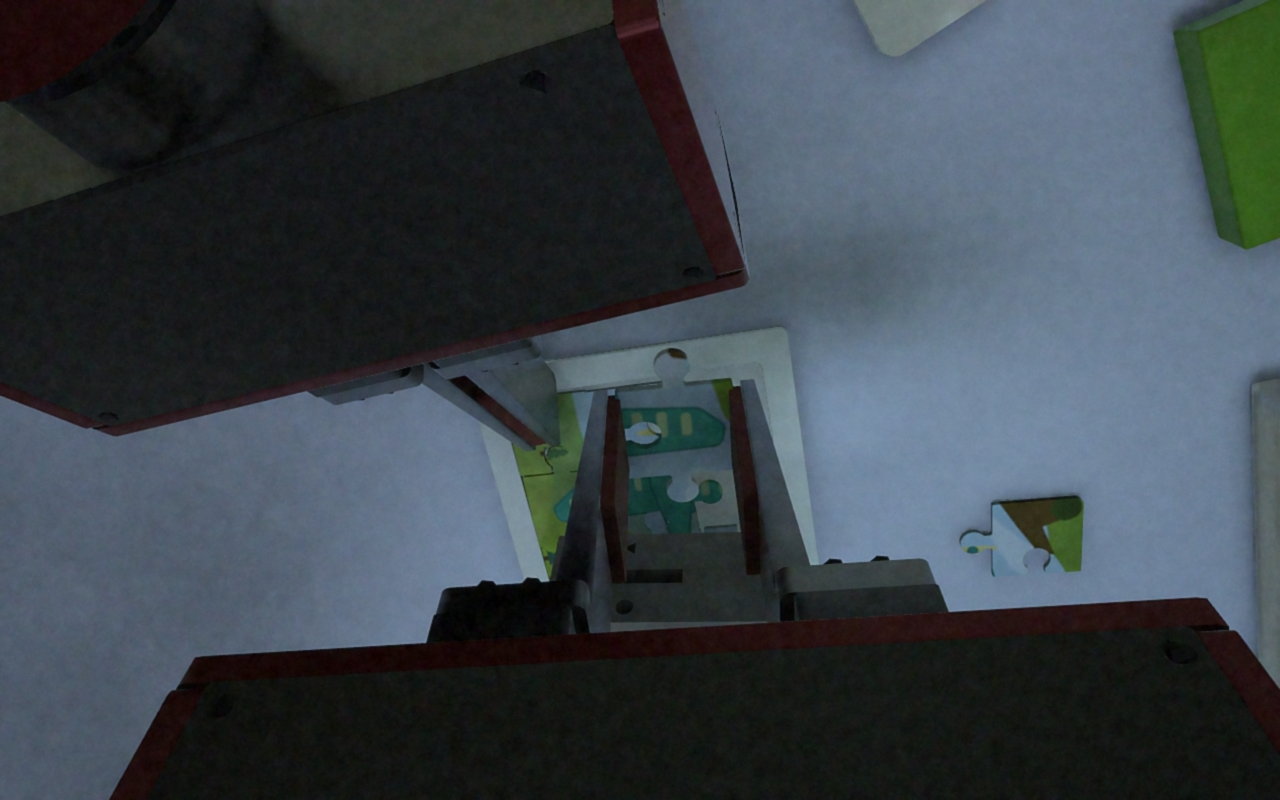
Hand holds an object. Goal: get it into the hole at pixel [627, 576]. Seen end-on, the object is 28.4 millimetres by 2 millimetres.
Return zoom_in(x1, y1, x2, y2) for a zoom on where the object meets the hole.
zoom_in(450, 330, 890, 770)
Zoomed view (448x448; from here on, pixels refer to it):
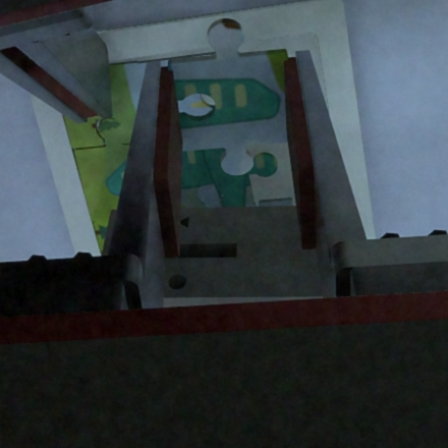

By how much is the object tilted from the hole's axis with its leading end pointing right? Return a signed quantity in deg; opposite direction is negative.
-1

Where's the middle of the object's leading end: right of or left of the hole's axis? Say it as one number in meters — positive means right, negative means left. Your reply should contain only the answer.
0.019

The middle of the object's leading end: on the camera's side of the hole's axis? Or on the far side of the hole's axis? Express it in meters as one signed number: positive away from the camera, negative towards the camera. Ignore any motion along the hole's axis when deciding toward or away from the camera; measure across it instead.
0.001

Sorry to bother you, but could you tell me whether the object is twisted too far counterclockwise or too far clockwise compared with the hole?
Counterclockwise

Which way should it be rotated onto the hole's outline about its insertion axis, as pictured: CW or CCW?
CW

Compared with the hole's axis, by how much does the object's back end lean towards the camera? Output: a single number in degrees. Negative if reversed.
1
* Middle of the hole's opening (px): [181, 251]
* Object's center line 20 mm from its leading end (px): [232, 115]
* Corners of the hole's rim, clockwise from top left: [127, 245], [237, 243], [236, 257], [124, 258]
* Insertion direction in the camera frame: [0.12, 0.78, 0.61]
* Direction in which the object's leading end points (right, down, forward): [0.10, 0.78, 0.62]
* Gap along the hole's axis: 0.026 m
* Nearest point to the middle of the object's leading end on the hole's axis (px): [168, 185]
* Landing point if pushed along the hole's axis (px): [246, 239]
